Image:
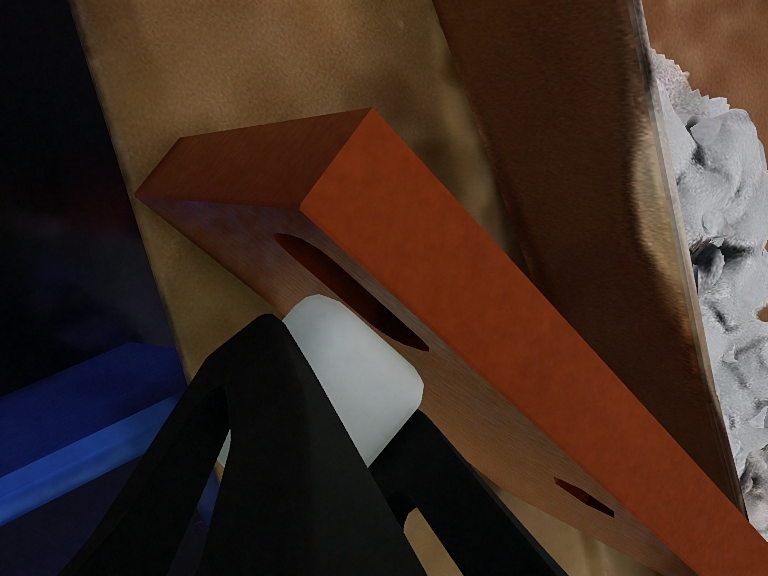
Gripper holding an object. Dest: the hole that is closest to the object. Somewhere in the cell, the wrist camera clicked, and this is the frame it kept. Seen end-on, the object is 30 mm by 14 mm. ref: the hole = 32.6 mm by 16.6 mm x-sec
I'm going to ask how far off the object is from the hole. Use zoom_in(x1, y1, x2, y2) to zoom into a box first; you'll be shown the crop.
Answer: zoom_in(170, 130, 580, 540)
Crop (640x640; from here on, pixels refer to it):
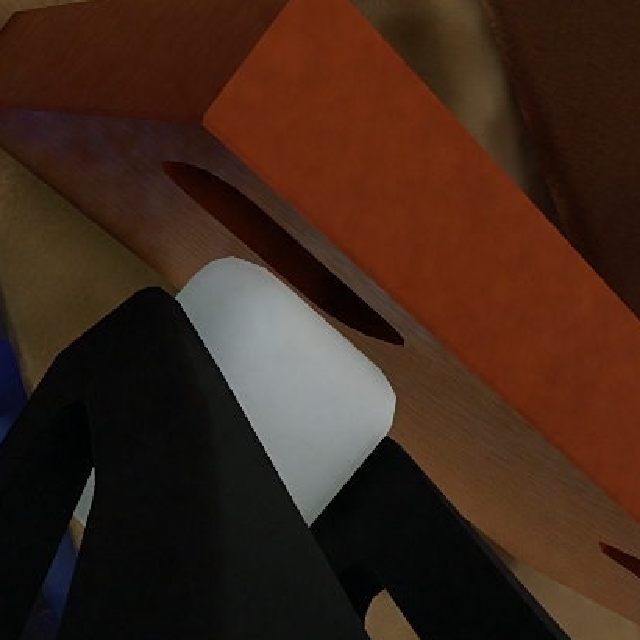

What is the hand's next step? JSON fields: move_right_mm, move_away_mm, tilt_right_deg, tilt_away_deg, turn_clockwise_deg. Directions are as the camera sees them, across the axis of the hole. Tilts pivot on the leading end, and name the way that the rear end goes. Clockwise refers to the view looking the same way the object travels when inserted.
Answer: {"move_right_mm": -7.3, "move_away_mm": 0.2, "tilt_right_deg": 6, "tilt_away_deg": -9, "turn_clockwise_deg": -16}

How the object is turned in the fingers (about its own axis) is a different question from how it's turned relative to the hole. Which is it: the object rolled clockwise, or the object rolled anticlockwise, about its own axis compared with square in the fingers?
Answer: clockwise
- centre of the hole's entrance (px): x=285, y=257
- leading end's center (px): x=325, y=321
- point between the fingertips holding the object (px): x=235, y=401
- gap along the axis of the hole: 3.3 mm
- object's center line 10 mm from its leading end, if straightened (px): x=272, y=400
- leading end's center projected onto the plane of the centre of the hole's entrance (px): x=343, y=295
